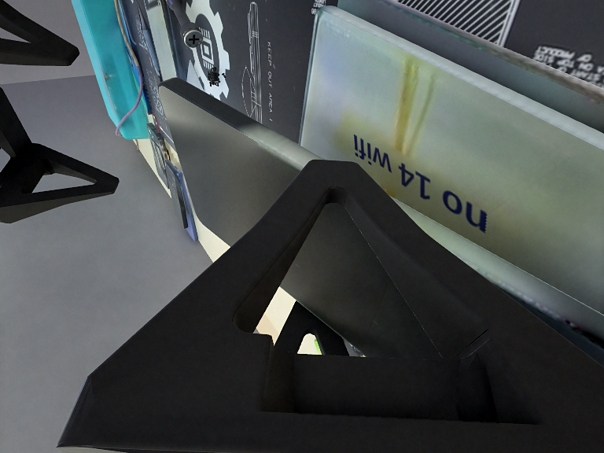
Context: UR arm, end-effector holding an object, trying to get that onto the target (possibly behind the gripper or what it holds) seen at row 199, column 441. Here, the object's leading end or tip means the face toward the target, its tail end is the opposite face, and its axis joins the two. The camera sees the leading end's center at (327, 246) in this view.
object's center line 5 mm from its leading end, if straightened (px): (317, 251)

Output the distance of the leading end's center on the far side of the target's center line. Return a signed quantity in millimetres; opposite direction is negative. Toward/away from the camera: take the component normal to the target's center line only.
34.4

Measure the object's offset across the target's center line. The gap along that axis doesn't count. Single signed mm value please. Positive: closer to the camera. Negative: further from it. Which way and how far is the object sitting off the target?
-34.4

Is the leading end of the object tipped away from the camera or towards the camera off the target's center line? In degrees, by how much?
4° away

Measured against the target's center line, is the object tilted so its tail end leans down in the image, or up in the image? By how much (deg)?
16° down
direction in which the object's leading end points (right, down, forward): [0.65, -0.55, 0.52]
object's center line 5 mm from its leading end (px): (319, 254)
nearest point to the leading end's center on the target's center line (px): (381, 226)
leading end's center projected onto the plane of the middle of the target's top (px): (379, 223)
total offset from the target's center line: 34.4 mm
